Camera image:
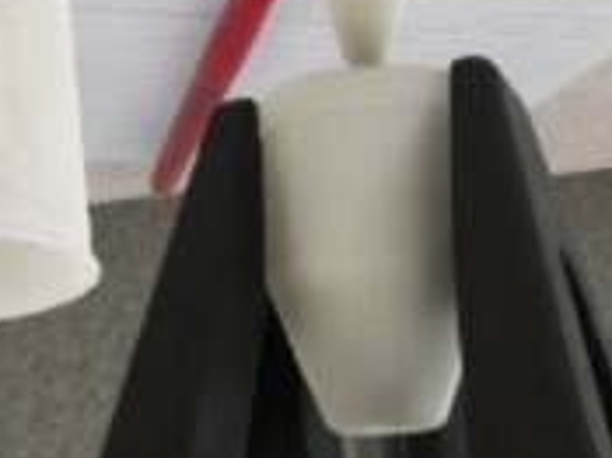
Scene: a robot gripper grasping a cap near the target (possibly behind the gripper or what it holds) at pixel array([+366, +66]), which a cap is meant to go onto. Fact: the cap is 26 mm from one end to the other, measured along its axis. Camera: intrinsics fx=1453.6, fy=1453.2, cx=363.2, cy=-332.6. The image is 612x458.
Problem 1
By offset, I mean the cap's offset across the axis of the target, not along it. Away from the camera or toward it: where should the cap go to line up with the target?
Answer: Away from it

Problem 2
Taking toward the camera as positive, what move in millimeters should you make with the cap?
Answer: -1.7 mm
